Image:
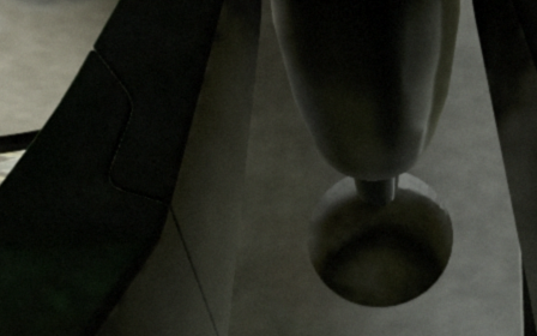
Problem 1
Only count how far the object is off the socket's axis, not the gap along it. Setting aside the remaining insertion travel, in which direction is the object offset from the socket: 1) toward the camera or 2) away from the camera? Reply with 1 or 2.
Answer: 2

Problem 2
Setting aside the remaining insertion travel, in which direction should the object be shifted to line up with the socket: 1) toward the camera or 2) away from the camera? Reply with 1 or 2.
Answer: 1

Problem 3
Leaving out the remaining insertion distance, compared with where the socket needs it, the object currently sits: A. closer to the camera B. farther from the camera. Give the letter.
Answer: B
